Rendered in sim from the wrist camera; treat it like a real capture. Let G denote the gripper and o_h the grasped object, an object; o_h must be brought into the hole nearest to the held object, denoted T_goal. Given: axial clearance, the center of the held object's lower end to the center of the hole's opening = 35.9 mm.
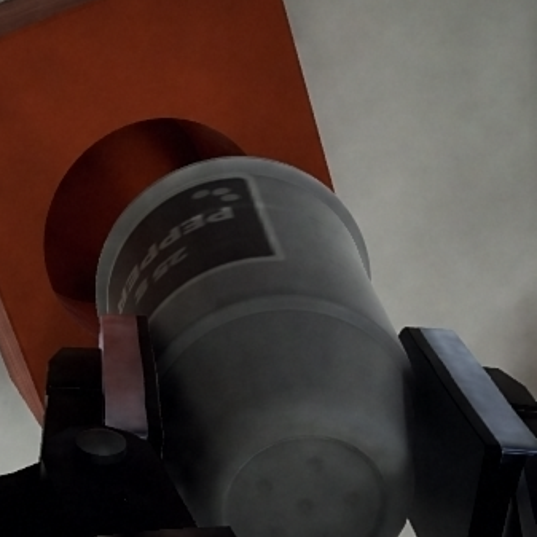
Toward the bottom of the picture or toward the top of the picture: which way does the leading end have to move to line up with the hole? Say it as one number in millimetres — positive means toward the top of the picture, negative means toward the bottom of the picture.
0
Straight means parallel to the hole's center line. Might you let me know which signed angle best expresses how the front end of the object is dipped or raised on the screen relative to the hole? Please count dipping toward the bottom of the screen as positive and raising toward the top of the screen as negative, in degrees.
-5.8°
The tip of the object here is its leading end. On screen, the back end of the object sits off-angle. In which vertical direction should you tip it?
Up
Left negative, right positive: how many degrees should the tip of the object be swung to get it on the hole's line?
-14.8°
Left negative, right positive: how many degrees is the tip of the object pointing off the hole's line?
14.8°
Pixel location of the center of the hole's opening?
(159, 237)
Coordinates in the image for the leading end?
(230, 285)
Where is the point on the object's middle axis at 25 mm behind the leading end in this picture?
(250, 344)
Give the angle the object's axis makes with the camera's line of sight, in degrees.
22.5°
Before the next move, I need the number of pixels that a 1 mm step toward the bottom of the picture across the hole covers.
4.9
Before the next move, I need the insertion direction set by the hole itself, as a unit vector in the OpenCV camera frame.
[-0.22, -0.28, 0.94]
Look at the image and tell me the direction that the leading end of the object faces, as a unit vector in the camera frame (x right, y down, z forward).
[0.04, -0.38, 0.92]
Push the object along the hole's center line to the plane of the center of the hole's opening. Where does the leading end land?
(162, 239)
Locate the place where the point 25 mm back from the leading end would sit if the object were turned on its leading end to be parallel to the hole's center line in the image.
(292, 328)
